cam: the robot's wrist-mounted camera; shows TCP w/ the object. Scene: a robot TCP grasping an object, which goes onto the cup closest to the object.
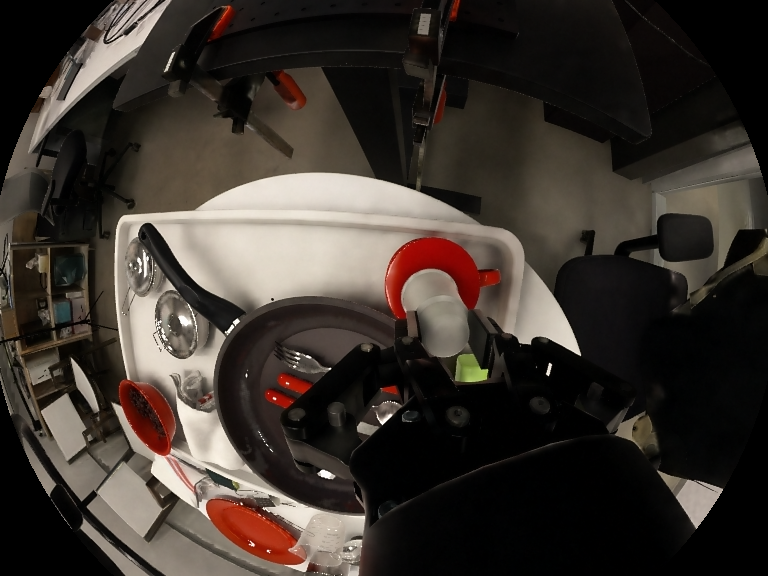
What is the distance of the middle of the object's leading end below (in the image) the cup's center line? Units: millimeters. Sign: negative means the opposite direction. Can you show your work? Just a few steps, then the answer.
Leading end at [429, 296], cup at [433, 286]
Gap along the axis ≈ 6.5 mm
Pushed straight on, it lands at [429, 295]
Its miss has a component of 9.2 px down in the image
Scale that way ≈ 1.2 px/mm
Offset = 9.2 / 1.2 = 7.7 mm
Final answer: +7.7
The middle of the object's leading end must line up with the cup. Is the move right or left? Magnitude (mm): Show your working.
Leading end at [429, 296], cup at [433, 286]
Gap along the axis ≈ 6.5 mm
Pushed straight on, it lands at [429, 295]
Its miss has a component of 3.7 px left
Scale that way ≈ 1.2 px/mm
Offset = 3.7 / 1.2 = 3.1 mm
Final answer: 3.1 mm right
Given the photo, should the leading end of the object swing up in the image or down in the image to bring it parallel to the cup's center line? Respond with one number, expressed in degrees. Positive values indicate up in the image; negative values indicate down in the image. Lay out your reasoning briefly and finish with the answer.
Leading end at [429, 296]
50 mm back along its center line: [440, 323]
If it were straight, that would be at [434, 307]
The difference has a component of 16.5 px down in the image
At about 1.56 px/mm, that's 16.5 / 1.56 = 10.6 mm
Its tail end leans asin(10.6 / 50) = 12° that way, so its leading end points up in the image
Final answer: -12
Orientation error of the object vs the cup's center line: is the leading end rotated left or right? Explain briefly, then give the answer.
Leading end at [429, 296]
50 mm back along its center line: [440, 323]
If it were straight, that would be at [434, 307]
The difference has a component of 6.9 px right
At about 1.57 px/mm, that's 6.9 / 1.57 = 4.4 mm
Its tail end leans asin(4.4 / 50) = 5° that way, so its leading end points left
Final answer: Left
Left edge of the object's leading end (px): [400, 297]
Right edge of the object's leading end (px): [457, 295]
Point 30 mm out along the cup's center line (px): [436, 290]
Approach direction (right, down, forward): [0.10, -0.11, 0.99]
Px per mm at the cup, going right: 1.2
